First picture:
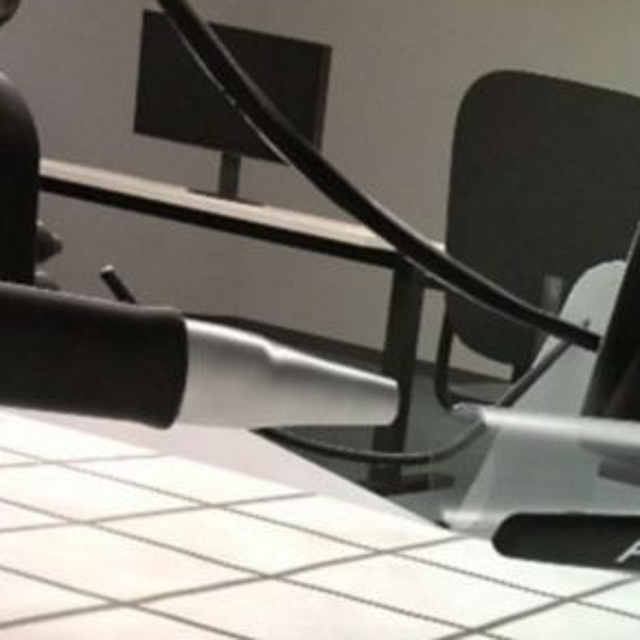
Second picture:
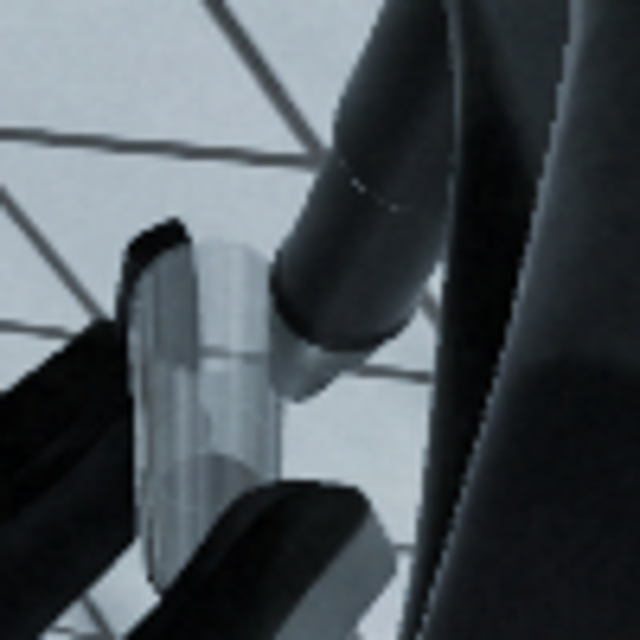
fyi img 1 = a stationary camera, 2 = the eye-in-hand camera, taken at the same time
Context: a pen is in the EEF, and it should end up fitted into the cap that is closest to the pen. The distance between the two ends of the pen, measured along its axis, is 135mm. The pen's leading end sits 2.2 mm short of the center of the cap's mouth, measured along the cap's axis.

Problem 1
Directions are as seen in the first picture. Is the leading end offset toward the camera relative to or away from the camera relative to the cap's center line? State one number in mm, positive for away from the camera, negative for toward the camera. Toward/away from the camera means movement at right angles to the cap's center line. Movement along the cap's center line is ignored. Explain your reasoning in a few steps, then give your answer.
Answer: The first picture: leading end at (394, 402), cap at (461, 467)
The second picture: leading end at (296, 376), cap at (209, 306)
Let g be the gap along the axis, d the offset away from the first picture's camera, and s the offset downward in the first picture
s ≈ -4.6 mm
In the first picture it looks 5.2 mm out along the axis: 0.87 g + 0.5 d + 0.01 s = 5.2
In the second picture it looks 5.1 mm across the axis (right is positive): 0.96 d + 0.27 s = 5.1
Solving: g = 2.2 mm, d = 6.6 mm
Answer: 6.6

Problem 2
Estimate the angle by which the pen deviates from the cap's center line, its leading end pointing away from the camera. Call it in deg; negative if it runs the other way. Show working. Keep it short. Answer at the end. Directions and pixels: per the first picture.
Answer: If it were straight, the pen would be seen about 63° from end-on
It's seen about 73° from end-on
Its back end leans 73 - 63 = 10° away from the camera, so its leading end points toward the camera
Answer: -10

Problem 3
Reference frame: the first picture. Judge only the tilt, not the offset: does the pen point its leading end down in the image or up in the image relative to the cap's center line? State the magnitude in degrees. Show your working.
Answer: Leading end at (394, 402)
20 mm back along its center line: (97, 359)
If it were straight, that would be at (110, 373)
The difference has a component of 14.0 px up in the image
At about 14.77 px/mm, that's 14.0 / 14.77 = 0.9 mm
Its back end leans asin(0.9 / 20) = 3° that way, so its leading end points down in the image
Answer: down, 3 deg
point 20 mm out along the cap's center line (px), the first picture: (182, 448)
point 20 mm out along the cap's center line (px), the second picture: (209, 152)
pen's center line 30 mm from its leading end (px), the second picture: (396, 184)
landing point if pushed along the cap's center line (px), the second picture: (295, 392)
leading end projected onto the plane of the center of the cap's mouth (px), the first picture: (421, 405)

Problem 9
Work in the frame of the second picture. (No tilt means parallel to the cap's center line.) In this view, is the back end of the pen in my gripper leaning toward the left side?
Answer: No
